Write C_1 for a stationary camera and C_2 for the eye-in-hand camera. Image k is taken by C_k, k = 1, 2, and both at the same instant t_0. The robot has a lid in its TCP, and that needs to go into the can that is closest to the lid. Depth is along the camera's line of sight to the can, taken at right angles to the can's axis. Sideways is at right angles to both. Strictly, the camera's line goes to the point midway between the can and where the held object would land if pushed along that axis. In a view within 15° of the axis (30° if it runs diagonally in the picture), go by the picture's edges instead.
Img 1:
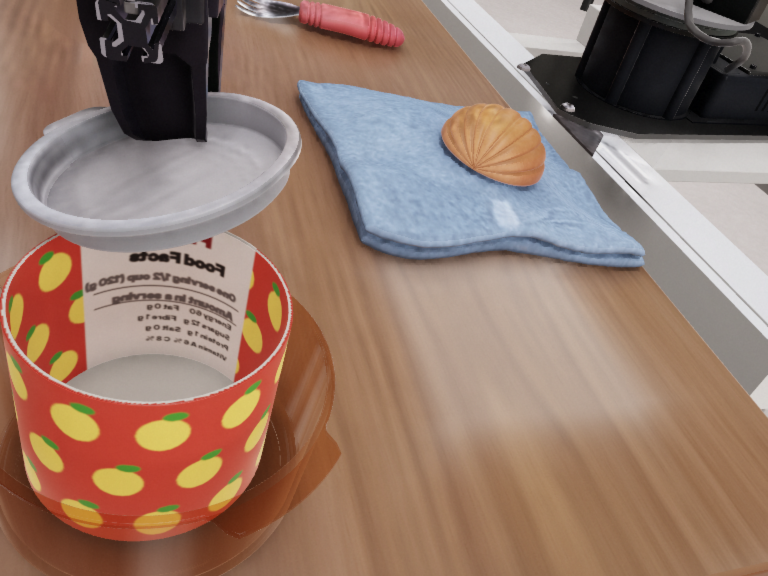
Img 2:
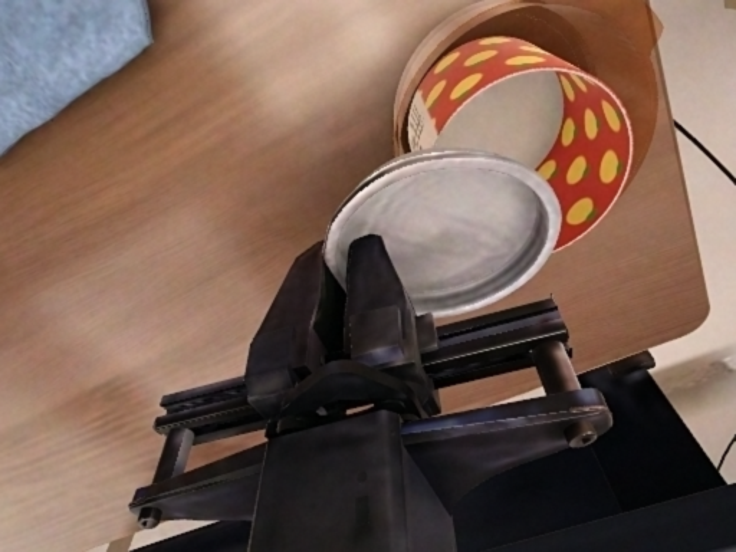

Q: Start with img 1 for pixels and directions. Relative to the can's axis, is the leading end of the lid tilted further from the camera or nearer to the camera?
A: Nearer
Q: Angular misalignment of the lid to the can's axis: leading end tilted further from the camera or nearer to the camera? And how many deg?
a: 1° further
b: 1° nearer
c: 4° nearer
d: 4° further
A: c
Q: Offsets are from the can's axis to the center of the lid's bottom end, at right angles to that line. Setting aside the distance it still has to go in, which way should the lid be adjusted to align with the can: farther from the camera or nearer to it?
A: Nearer
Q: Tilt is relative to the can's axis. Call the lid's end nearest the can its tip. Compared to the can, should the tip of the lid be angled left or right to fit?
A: Left.
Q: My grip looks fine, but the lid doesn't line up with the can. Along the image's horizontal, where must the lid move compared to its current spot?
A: To the left of it.
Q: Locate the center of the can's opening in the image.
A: (157, 296)
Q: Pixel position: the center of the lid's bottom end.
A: (171, 182)
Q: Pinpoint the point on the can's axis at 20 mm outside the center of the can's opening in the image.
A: (160, 225)
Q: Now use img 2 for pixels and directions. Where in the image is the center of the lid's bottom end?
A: (435, 229)
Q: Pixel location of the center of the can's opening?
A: (526, 176)
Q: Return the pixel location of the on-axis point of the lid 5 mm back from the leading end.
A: (438, 241)
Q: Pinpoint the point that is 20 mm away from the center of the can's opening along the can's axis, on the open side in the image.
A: (548, 206)
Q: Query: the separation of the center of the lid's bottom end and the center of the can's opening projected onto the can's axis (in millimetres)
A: 11 mm
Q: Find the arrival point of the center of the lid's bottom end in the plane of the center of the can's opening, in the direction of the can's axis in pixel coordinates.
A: (430, 212)
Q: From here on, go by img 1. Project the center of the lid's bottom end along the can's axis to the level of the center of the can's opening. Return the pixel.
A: (169, 217)
